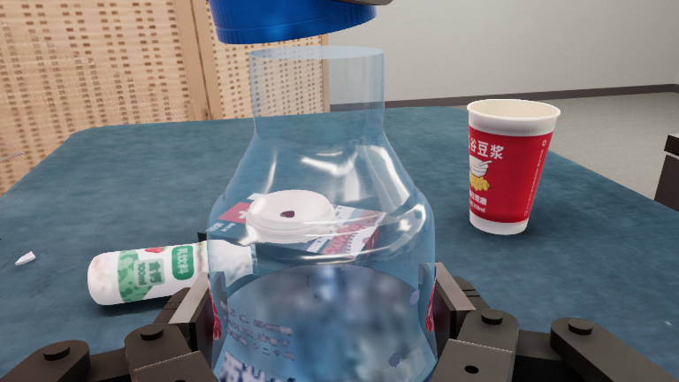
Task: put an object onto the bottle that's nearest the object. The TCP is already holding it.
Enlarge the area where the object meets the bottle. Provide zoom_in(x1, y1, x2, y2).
zoom_in(160, 0, 450, 290)
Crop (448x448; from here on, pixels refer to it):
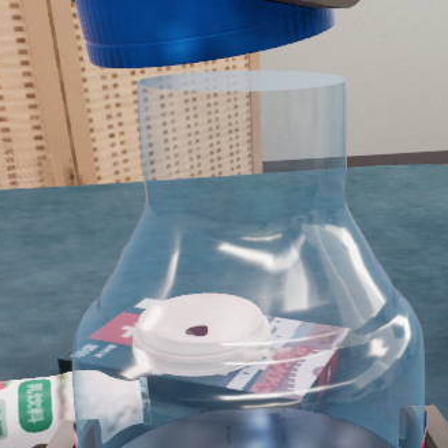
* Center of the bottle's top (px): (242, 78)
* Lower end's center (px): (213, 40)
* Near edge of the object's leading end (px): (212, 60)
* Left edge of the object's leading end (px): (91, 59)
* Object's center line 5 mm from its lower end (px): (207, 8)
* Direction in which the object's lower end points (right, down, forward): [0.14, 0.87, 0.46]
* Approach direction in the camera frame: [0.02, 0.92, 0.39]
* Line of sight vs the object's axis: 82°
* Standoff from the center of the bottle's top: 5.6 mm
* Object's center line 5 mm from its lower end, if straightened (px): (211, 7)
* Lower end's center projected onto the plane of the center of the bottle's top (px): (214, 75)
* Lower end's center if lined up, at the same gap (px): (240, 41)
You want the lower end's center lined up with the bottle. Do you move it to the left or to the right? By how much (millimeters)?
Right, 4.5 mm
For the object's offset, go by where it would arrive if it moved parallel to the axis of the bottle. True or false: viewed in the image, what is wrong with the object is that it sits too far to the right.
False
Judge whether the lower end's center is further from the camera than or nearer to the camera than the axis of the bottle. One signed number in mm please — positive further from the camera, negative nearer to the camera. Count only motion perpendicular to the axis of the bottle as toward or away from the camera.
+5.7
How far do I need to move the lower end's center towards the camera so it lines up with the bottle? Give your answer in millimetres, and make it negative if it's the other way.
+5.7
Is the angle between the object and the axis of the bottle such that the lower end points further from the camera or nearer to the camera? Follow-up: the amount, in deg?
Further, 5°
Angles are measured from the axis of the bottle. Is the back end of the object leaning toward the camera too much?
Yes
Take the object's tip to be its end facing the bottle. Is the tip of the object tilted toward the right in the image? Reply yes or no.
yes
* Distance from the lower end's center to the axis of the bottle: 7.2 mm
